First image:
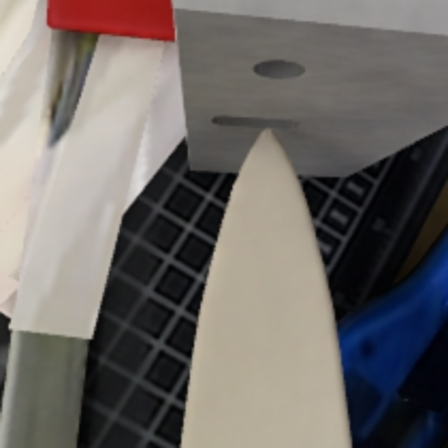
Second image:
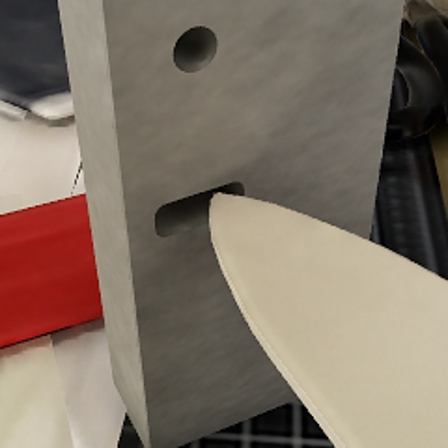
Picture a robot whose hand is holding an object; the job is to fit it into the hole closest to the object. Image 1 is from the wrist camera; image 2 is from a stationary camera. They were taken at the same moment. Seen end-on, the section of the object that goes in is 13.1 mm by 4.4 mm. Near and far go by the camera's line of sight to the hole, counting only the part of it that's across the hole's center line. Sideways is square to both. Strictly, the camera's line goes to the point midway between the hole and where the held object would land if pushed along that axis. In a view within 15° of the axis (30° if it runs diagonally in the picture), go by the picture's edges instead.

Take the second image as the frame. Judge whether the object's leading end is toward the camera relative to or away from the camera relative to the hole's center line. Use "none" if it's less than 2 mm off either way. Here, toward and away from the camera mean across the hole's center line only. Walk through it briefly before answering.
The second image: leading end at (215, 202), hole at (200, 209)
The first image: leading end at (267, 129), hole at (256, 122)
Let g be the gap along the axis, d the offset away from the second image's camera, and s the offset to the right in the second image
s ≈ 2.5 mm
In the second image it looks 0.6 mm out along the axis: 0.71 g + 0.71 d - 0.01 s = 0.6
In the first image it looks 1.1 mm out along the axis: 0.97 g + 0.23 d - 0.09 s = 1.1
Solving: g = 1.5 mm, d = -0.6 mm
So: none

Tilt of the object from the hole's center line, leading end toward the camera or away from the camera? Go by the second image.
away

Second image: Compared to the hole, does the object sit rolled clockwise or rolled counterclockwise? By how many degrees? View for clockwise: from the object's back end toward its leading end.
8 degrees counterclockwise
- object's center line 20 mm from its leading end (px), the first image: (267, 242)
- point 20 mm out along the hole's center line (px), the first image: (252, 237)
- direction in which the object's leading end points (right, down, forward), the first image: [-0.02, -0.92, 0.38]
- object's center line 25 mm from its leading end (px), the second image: (298, 273)
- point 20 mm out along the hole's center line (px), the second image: (263, 290)
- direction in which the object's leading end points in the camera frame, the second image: [-0.36, -0.42, 0.84]
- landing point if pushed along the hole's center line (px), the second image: (211, 196)
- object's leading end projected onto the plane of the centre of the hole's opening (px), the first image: (268, 121)

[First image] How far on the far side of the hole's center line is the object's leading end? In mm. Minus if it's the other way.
-1.6

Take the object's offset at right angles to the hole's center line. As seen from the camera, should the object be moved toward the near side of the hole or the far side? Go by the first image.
far
